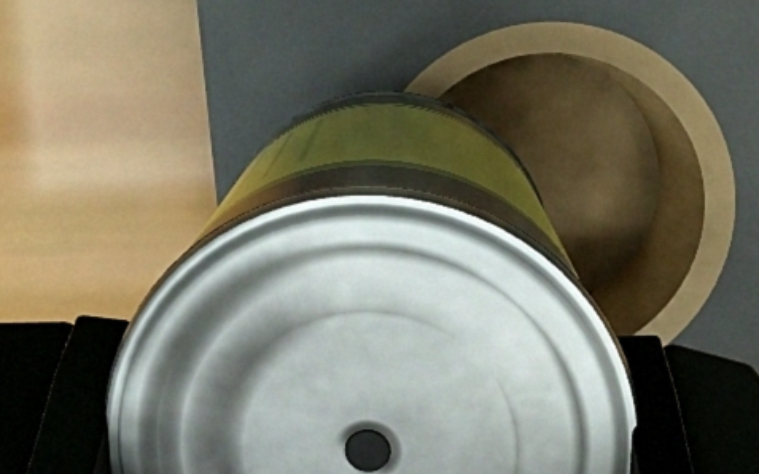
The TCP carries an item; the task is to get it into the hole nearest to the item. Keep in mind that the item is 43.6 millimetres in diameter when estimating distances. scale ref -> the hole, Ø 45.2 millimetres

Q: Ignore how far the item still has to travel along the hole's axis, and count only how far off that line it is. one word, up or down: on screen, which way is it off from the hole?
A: down
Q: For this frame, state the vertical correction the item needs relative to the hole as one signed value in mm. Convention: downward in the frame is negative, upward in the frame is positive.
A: +3.6 mm
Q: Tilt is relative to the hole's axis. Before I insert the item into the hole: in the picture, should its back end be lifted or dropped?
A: Lifted
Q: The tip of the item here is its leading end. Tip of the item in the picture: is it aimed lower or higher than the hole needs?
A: higher
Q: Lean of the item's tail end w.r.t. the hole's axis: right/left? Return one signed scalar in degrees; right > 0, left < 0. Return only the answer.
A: 1
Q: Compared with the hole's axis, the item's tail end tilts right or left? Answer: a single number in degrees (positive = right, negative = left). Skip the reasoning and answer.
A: 1
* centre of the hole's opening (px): (544, 211)
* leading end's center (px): (383, 253)
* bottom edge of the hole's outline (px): (539, 362)
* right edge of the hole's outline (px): (704, 213)
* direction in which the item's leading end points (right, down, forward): [0.06, -0.28, 0.96]
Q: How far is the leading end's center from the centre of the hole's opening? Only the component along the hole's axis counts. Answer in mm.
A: Unclear from nearly end-on: roughly 2 to 20 mm. A side view would settle it.
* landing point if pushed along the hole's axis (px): (386, 234)
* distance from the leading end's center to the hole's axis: 23.1 mm
